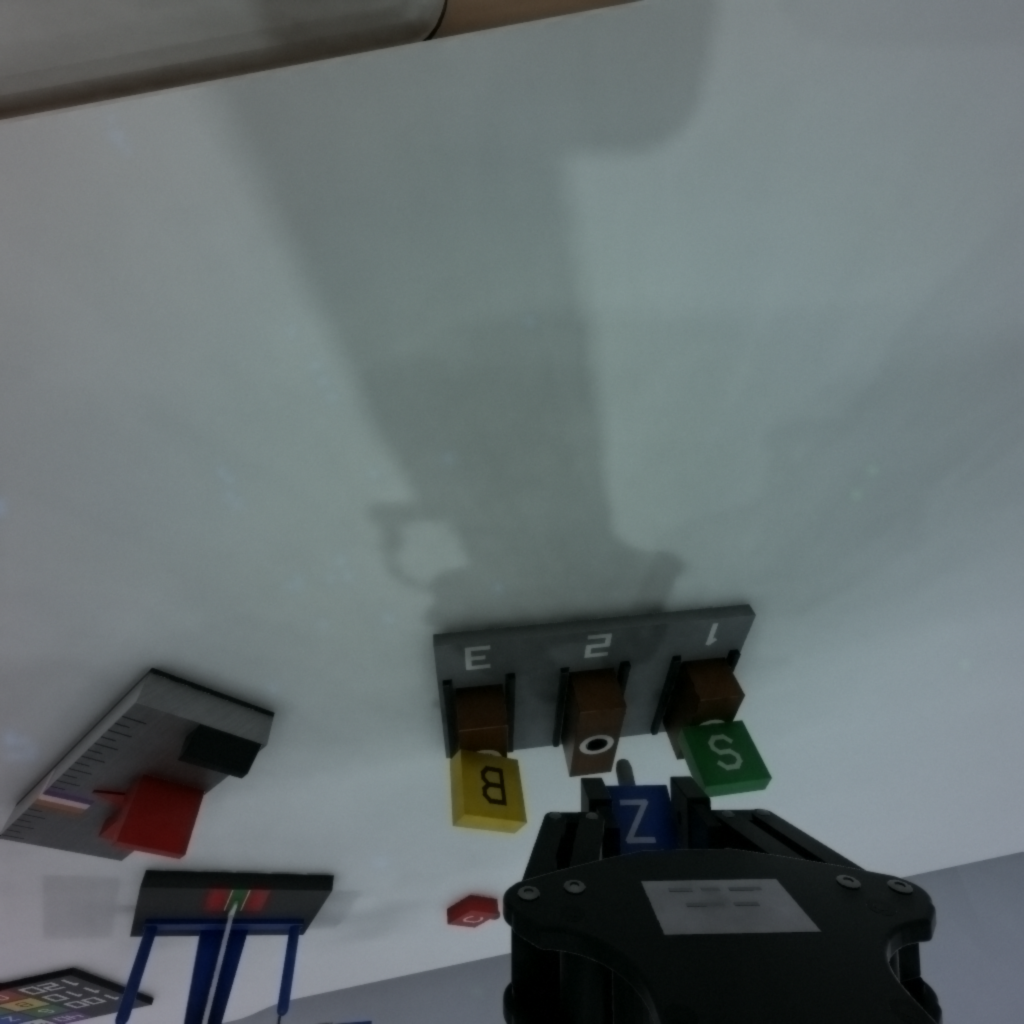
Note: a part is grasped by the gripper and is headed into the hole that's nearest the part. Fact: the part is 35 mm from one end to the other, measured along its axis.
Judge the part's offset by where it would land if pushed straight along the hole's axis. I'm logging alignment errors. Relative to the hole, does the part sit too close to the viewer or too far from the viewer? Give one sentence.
It sits too close to the viewer.
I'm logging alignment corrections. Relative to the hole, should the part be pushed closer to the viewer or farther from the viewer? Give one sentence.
It should be pushed farther from the viewer.
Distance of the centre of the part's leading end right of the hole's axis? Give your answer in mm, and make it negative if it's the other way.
7.7
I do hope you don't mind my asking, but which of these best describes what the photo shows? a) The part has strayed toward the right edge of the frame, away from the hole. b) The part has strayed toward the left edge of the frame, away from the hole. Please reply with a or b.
a
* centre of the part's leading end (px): (622, 761)
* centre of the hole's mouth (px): (596, 744)
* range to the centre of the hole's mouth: 23.9 cm
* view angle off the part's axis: 62 degrees
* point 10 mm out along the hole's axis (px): (603, 769)
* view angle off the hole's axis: 63 degrees
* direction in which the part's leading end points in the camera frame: [-0.02, -0.59, 0.81]
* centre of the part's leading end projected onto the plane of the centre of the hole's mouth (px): (613, 730)
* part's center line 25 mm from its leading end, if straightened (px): (644, 833)
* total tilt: 7 degrees
